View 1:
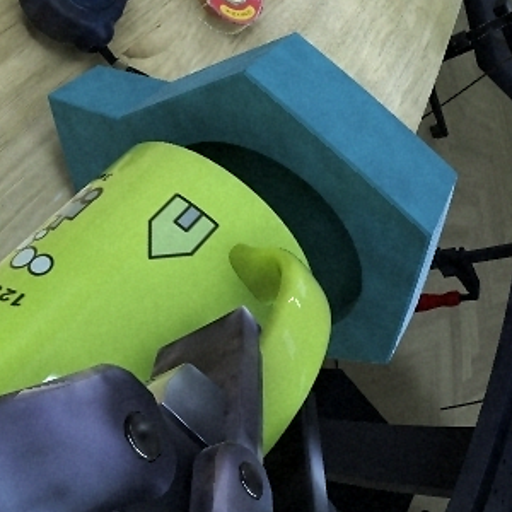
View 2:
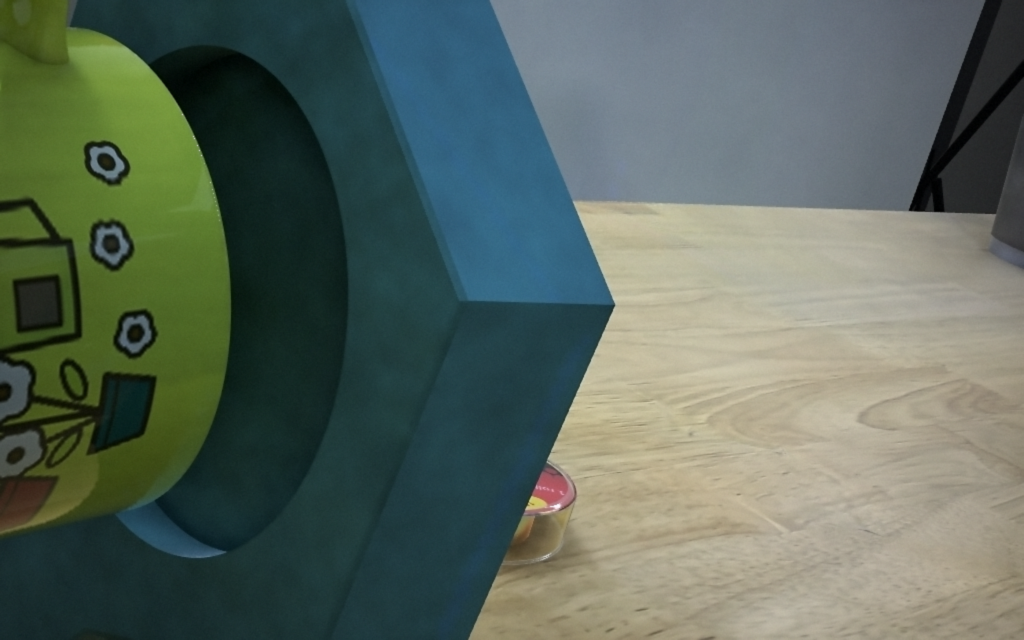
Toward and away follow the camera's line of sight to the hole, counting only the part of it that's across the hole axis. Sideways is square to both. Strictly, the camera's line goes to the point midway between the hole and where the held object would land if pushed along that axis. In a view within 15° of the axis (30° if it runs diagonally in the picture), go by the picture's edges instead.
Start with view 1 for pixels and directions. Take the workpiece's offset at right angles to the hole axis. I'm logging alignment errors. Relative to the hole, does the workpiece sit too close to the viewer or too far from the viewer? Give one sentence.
It sits too close to the viewer.

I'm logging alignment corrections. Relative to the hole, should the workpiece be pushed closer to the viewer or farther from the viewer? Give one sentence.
It should be pushed farther from the viewer.

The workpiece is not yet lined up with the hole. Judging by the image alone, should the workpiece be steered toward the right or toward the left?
Toward the right

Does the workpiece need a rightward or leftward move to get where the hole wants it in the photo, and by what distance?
Rightward, 12.2 mm

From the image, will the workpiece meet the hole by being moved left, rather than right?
No

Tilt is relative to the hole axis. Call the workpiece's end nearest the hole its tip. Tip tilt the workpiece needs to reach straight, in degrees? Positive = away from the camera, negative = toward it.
+8°

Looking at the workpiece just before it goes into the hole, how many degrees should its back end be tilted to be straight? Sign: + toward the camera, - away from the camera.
+8°
